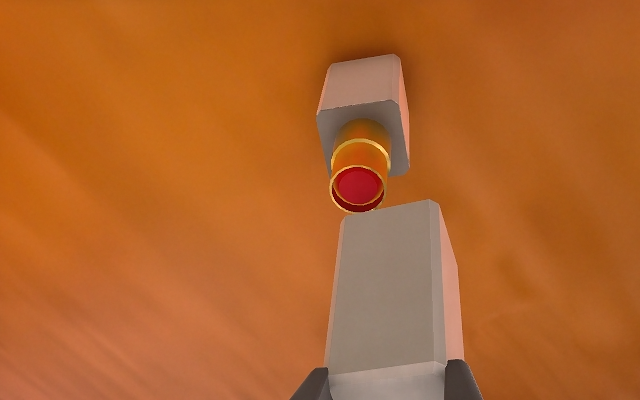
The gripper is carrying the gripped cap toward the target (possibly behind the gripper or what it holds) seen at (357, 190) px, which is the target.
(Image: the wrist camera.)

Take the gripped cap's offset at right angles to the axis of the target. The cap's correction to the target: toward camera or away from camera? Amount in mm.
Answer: Toward camera, 5.7 mm.
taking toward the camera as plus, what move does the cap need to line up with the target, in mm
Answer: +5.7 mm
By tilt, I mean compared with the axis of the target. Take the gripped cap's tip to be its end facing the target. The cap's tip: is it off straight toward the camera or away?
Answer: Toward, by 6°.
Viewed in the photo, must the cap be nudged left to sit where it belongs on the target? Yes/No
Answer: Yes
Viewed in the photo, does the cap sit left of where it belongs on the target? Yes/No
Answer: No
